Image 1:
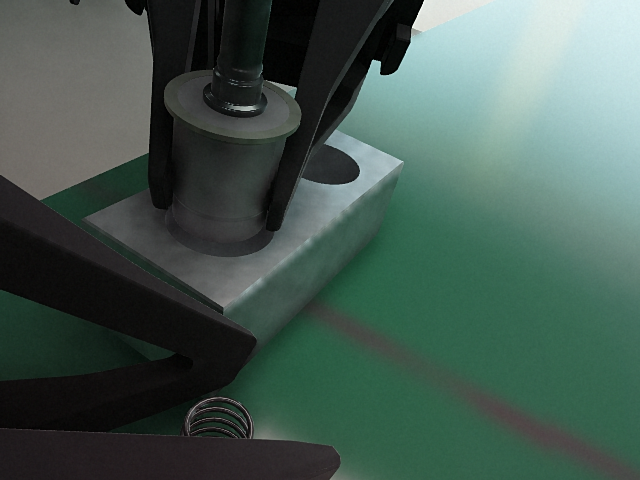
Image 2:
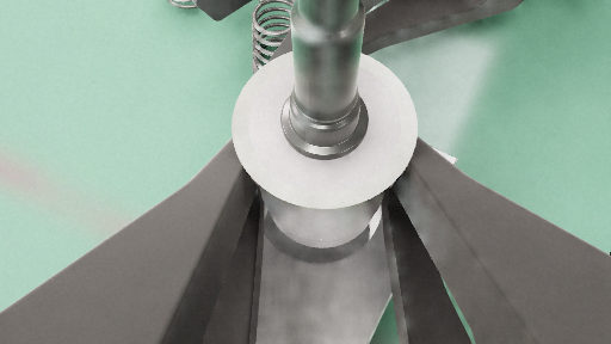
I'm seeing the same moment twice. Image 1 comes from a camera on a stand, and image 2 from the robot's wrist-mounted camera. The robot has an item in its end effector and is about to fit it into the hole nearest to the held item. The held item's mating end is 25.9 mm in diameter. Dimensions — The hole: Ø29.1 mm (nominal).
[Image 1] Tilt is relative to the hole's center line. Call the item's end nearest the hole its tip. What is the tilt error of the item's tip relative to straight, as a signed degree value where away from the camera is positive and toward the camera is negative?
+4.3°
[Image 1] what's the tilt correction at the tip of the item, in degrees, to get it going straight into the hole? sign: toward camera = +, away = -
+4.3°
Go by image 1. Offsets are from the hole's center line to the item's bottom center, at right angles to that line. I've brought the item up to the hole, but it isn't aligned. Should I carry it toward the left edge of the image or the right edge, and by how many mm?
The right edge, 0.7 mm
